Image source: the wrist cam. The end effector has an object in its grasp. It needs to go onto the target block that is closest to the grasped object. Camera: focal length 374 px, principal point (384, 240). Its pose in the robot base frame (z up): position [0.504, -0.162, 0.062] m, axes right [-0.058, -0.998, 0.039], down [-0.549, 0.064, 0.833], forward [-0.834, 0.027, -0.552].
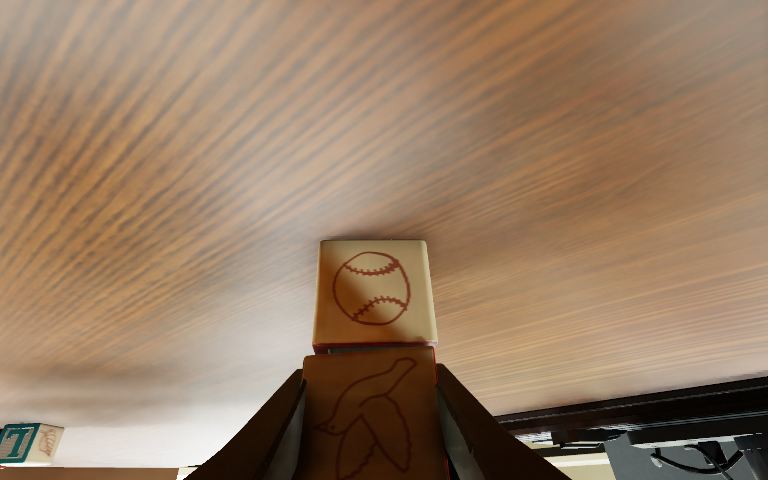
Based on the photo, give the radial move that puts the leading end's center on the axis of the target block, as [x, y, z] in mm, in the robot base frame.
[0.3, 0.6, 0.0]
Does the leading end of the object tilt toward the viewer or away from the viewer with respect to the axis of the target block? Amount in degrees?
Away, 7°
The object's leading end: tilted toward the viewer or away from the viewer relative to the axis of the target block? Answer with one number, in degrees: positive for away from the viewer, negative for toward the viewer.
7
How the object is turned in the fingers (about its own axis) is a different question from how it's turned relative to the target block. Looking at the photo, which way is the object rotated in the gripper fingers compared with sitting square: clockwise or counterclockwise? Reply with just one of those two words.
counterclockwise
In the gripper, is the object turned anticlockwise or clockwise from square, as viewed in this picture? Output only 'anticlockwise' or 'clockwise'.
anticlockwise
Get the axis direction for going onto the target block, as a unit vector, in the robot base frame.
[0.00, 0.00, -1.00]
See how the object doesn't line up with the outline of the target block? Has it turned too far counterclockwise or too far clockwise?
counterclockwise
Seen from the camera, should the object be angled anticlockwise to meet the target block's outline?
No
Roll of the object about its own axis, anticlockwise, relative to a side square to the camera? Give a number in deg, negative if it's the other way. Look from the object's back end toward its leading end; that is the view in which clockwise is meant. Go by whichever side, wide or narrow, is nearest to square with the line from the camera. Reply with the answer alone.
8
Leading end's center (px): (376, 371)
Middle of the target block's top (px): (374, 361)
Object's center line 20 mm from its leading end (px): (377, 458)
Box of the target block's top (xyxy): [310, 341, 440, 376]
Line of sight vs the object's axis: 69°
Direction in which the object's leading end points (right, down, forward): [-0.03, -0.76, 0.65]
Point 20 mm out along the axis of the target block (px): (376, 447)
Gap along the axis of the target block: 2.6 mm
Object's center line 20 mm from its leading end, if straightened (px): (379, 460)
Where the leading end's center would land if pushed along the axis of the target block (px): (376, 361)
